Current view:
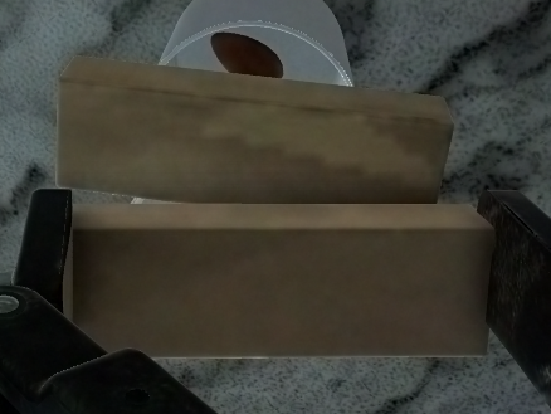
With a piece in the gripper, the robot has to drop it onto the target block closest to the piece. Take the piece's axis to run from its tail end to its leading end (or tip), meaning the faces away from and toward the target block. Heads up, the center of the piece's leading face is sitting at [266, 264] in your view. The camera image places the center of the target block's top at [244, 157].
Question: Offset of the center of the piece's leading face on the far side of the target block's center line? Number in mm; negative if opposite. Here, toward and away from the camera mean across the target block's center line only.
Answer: +15.4

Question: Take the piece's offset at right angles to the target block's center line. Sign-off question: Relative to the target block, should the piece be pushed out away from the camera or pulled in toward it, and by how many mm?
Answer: In toward the camera, 15.4 mm

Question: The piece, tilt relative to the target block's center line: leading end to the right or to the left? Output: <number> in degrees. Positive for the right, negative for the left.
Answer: -11

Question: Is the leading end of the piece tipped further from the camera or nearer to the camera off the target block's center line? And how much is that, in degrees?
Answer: 10° further

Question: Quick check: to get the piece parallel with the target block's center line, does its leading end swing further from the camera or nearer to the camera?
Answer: nearer

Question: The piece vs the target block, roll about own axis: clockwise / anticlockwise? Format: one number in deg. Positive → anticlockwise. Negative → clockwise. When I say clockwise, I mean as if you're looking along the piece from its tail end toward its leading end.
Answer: +4
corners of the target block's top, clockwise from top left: [56, 75], [458, 123], [431, 239], [52, 188]
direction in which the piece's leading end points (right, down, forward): [-0.04, -0.25, 0.97]
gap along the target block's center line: 13.2 mm
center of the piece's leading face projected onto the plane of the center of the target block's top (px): [268, 230]
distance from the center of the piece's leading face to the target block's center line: 16.5 mm
